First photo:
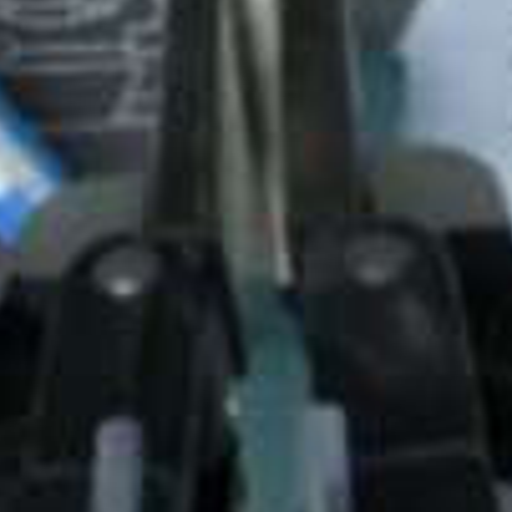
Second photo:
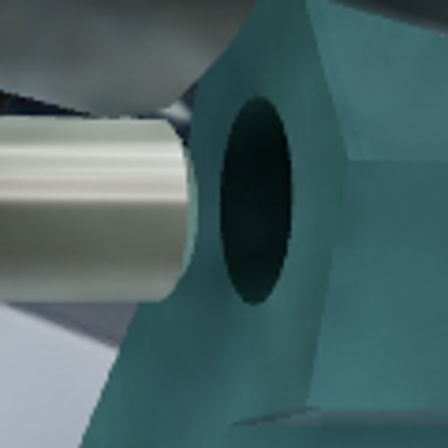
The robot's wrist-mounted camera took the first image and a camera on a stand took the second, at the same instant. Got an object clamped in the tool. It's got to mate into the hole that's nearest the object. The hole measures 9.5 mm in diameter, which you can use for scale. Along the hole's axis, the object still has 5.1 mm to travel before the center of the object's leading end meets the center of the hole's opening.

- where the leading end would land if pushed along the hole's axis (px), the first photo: (292, 307)

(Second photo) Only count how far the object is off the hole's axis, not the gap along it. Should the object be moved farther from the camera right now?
Yes
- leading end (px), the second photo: (175, 210)
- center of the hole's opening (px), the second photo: (255, 201)
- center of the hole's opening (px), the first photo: (318, 294)
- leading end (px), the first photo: (288, 269)
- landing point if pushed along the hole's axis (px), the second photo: (283, 212)
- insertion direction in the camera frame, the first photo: [0.11, 0.93, 0.35]

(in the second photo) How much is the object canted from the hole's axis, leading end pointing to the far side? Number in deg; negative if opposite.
0

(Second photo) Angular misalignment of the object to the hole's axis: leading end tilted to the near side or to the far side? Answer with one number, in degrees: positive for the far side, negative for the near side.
0
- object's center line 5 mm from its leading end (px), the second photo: (66, 209)
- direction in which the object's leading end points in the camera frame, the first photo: [0.11, 0.93, 0.34]
